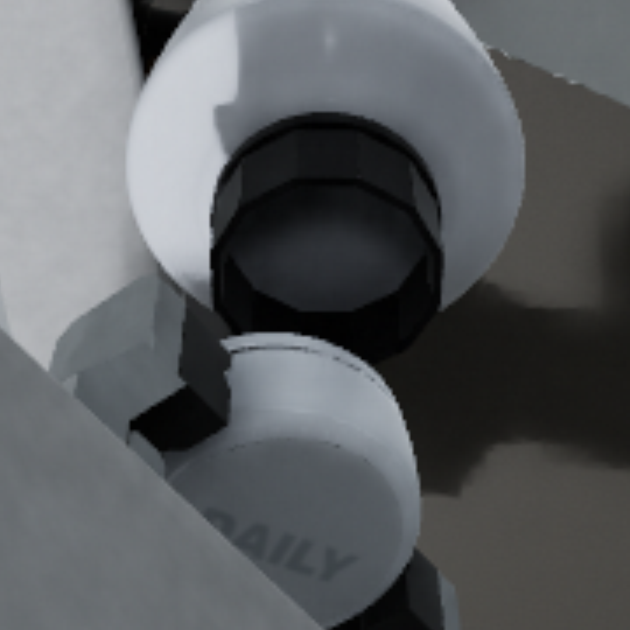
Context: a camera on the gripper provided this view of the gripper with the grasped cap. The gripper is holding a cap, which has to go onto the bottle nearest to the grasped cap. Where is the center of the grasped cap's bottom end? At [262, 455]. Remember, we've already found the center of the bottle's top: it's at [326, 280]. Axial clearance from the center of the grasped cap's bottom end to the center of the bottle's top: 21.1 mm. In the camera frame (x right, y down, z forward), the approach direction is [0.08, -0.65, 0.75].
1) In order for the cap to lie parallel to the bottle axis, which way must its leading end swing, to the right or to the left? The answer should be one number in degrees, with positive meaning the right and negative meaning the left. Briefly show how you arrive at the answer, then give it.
Leading end at [262, 455]
10 mm back along its center line: [270, 499]
If it were straight, that would be at [259, 503]
The difference has a component of 10.8 px to the right
At about 7.5 px/mm, that's 10.8 / 7.5 = 1.4 mm
Its rear end leans asin(1.4 / 10) = 8° that way, so its leading end points to the left
So: +8

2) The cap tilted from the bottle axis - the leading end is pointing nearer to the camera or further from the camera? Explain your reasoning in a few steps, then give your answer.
Leading end at [262, 455]
10 mm back along its center line: [270, 499]
If it were straight, that would be at [259, 503]
The difference has a component of 3.9 px nearer to the camera
At about 5.56 px/mm, that's 3.9 / 5.56 = 0.7 mm
Its rear end leans asin(0.7 / 10) = 4° that way, so its leading end points further from the camera
So: further

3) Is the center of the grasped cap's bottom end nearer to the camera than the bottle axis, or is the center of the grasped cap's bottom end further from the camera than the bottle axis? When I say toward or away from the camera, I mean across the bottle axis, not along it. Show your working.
Leading end at [262, 455], bottle at [326, 280]
Gap along the axis ≈ 21.1 mm
Pushed straight on, it lands at [266, 365]
Its miss has a component of 85.9 px further from the camera
Scale that way ≈ 5.57 px/mm
Offset = 85.9 / 5.57 = 15.4 mm
So: further

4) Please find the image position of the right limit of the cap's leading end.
[404, 446]

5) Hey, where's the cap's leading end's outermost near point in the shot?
[261, 330]
